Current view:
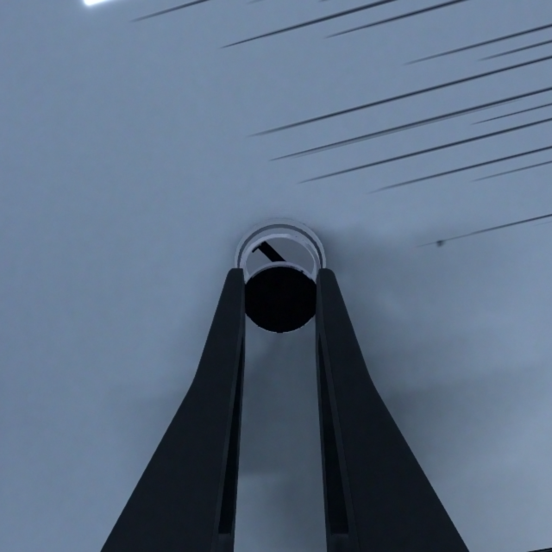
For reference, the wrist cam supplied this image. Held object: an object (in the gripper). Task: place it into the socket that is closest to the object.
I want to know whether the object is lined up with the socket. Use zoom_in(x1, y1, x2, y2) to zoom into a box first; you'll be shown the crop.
zoom_in(160, 150, 360, 350)
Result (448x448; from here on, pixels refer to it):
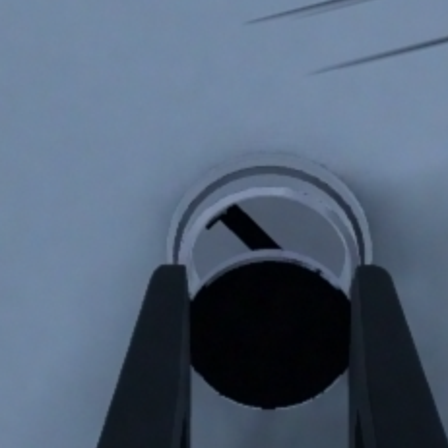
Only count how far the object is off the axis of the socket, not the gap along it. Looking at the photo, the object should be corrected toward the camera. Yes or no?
No
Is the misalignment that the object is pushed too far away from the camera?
No
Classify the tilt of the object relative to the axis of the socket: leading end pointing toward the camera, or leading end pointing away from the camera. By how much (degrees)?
0°
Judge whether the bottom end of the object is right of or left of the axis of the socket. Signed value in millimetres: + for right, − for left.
0.2
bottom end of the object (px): (270, 324)
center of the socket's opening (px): (268, 272)
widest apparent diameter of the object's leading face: 170 px
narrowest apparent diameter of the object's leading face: 151 px
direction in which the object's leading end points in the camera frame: [0.00, -0.42, 0.91]
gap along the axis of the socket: 28.3 mm
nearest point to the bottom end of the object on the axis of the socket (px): (268, 367)
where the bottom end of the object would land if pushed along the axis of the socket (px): (270, 233)
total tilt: 1°
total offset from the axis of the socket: 5.8 mm
